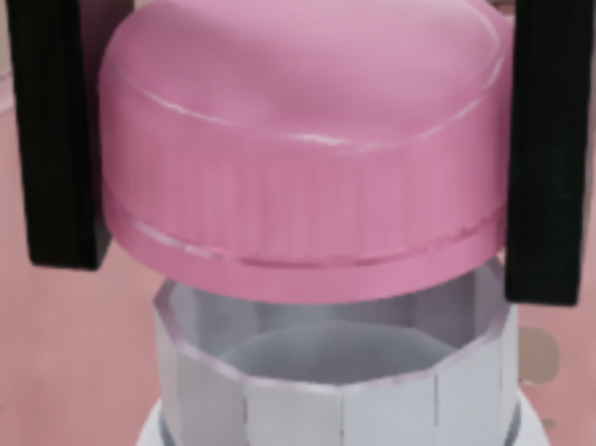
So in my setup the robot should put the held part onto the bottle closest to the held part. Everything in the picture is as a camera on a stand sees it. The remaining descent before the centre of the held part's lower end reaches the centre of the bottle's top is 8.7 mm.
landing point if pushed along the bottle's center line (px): (316,274)
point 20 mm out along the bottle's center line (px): (330,103)
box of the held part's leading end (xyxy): [103, 104, 527, 303]
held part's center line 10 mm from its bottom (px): (313,101)
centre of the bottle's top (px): (334,291)
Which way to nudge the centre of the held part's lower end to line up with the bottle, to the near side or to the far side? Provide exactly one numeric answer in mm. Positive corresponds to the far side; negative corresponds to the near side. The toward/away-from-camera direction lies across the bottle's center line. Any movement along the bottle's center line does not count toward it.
-3.0
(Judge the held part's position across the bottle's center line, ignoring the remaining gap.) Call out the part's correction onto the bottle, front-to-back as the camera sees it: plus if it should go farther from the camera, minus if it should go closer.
-3.0 mm
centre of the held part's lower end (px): (314,196)
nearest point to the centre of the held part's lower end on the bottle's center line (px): (332,211)
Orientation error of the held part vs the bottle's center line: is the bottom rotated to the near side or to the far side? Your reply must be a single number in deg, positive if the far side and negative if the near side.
-1.4
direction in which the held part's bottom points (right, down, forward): [0.03, 0.89, 0.45]
